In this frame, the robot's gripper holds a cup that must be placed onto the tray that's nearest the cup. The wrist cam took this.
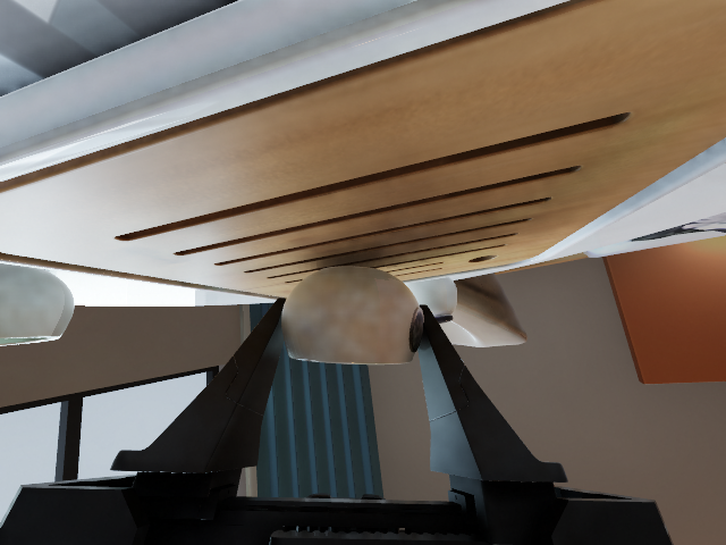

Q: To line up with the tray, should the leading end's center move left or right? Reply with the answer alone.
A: Right
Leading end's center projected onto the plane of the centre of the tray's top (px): [353, 263]
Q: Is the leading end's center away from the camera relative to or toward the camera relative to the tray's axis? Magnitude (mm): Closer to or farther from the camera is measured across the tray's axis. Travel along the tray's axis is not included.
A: Away, 11.8 mm
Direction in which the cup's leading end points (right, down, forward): [0.04, -0.98, 0.22]
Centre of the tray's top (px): [376, 254]
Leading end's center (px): [354, 274]
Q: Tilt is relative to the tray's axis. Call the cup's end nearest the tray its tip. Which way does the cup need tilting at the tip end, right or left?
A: Left
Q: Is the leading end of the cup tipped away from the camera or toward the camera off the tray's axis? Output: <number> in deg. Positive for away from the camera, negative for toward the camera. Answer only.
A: +1
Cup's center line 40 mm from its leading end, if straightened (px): [364, 356]
